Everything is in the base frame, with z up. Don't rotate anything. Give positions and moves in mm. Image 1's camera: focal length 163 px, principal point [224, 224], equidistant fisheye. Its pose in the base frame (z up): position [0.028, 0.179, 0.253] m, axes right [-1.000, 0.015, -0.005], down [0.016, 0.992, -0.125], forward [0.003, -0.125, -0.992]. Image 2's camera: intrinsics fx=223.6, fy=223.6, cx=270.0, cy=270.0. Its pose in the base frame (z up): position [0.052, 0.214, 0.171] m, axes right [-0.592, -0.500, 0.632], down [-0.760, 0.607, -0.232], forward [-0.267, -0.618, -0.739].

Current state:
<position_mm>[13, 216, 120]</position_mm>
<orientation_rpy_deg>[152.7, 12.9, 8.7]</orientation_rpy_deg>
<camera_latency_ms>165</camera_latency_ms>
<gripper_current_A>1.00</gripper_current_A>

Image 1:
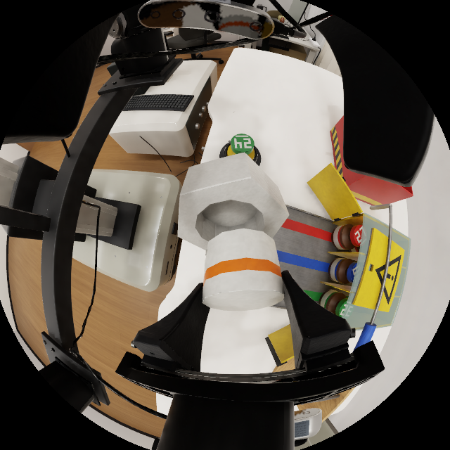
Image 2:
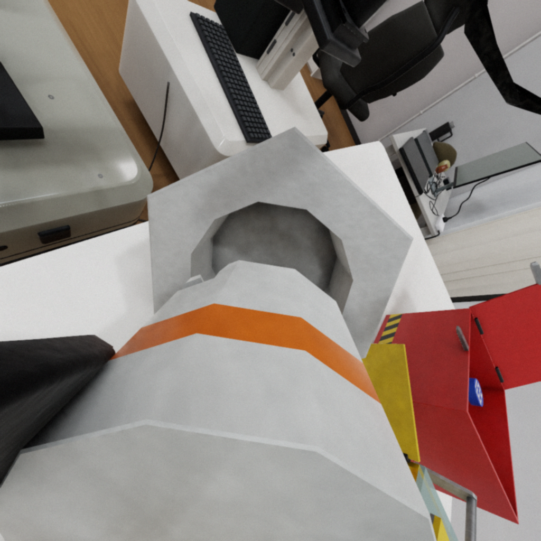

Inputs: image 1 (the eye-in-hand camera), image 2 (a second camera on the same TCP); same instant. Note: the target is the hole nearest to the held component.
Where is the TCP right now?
[13, 216, 120]
